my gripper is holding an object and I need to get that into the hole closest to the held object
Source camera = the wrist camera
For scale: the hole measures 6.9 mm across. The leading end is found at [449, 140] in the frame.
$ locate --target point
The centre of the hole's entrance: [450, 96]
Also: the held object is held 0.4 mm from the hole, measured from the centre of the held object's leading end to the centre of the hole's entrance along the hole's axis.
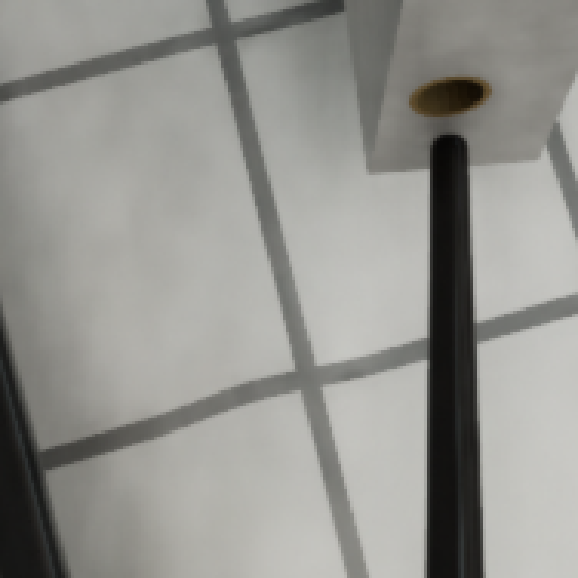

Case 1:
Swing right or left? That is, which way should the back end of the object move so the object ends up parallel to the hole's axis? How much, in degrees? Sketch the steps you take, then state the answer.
Leading end at [449, 140]
30 mm back along its center line: [453, 426]
If it were straight, that would be at [500, 429]
The difference has a component of 45.5 px left
At about 10.79 px/mm, that's 45.5 / 10.79 = 4.2 mm
Its back end leans asin(4.2 / 30) = 8° that way, so its leading end points right
Final answer: Right, 8 degrees

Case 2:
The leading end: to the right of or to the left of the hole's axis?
Left

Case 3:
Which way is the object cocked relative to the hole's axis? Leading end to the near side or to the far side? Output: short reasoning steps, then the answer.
If it were straight, the object would be seen about 65° from end-on
It's seen about 60° from end-on
Its back end leans 65 - 60 = 5° to the near side, so its leading end points to the far side
Final answer: Far side

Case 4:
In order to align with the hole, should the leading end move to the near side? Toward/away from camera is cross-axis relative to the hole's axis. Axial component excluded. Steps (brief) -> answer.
Leading end at [449, 140], hole at [450, 96]
Gap along the axis ≈ 0.4 mm
Pushed straight in, it lands at [449, 137]
Its miss has a component of 39.4 px to the far side
Scale that way ≈ 4.3 px/mm
Offset = 39.4 / 4.3 = 9.2 mm
Final answer: Yes
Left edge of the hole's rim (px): [416, 102]
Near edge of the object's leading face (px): [448, 130]
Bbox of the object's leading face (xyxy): [430, 130, 468, 149]
